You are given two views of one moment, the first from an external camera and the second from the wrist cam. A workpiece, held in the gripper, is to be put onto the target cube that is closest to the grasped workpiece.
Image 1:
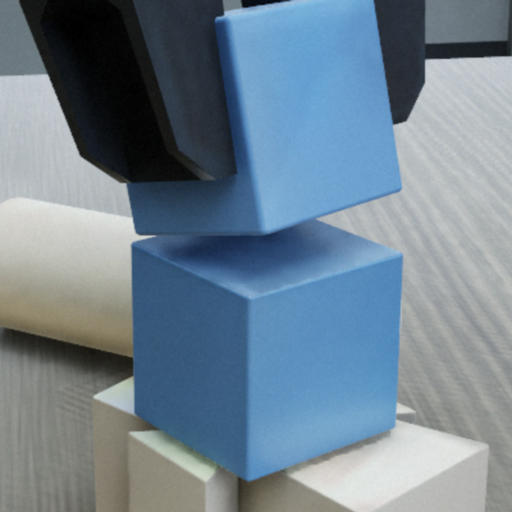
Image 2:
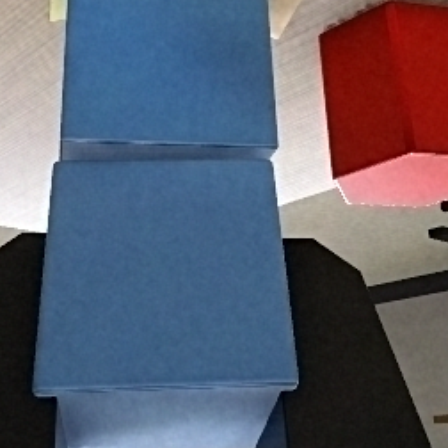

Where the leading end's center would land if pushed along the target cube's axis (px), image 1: x=268, y=245
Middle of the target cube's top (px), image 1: x=265, y=245
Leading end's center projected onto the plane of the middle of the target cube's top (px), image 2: x=162, y=179
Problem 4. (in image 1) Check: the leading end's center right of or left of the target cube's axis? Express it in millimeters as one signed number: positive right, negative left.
0.5
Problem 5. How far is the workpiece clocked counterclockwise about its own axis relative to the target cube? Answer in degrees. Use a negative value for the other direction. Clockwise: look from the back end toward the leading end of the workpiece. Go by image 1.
6
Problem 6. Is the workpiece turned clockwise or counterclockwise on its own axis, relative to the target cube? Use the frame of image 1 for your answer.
Counterclockwise
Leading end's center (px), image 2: x=162, y=211
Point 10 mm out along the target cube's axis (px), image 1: x=265, y=183
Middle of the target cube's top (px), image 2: x=159, y=178
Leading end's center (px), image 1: x=268, y=213
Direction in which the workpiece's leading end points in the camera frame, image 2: [-0.05, -0.77, 0.64]
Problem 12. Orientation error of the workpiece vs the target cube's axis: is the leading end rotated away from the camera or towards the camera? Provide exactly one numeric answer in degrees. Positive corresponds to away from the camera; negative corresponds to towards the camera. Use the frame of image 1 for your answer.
-10
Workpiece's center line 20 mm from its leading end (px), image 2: x=164, y=341
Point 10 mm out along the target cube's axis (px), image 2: x=159, y=243
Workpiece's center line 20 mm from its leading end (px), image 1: x=246, y=83
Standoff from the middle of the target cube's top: 5.1 mm
